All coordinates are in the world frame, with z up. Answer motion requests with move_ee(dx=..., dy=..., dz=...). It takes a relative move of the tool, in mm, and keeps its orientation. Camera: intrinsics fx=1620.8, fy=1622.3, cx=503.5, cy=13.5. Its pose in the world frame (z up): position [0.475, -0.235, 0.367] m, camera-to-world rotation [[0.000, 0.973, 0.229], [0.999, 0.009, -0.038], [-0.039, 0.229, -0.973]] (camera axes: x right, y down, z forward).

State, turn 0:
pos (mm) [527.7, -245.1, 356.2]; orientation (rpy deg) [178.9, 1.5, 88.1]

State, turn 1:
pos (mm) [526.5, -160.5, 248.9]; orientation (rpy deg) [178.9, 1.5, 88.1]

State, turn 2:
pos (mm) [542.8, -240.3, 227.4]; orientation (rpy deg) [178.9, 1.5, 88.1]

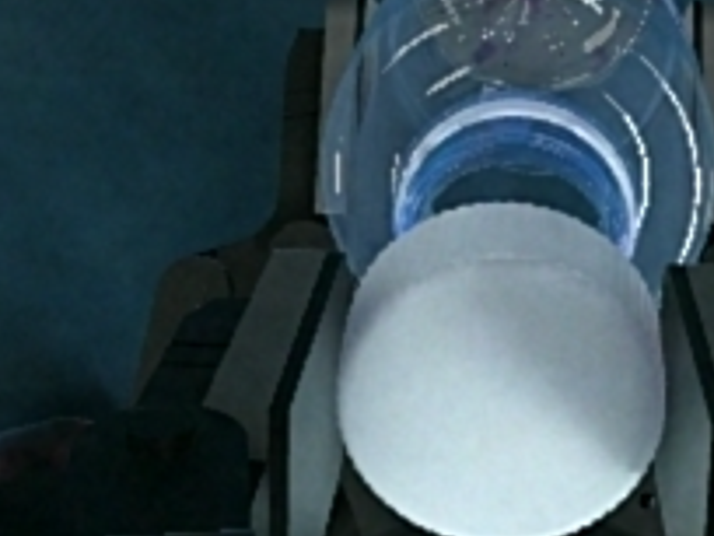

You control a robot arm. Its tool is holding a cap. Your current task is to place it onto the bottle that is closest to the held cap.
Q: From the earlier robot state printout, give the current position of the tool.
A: [542.8, -240.3, 227.4]

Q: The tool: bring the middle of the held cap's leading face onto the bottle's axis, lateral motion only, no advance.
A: move_ee(dx=5.0, dy=-0.4, dz=0.0)

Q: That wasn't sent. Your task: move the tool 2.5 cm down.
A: move_ee(dx=0.0, dy=0.0, dz=-25.0)
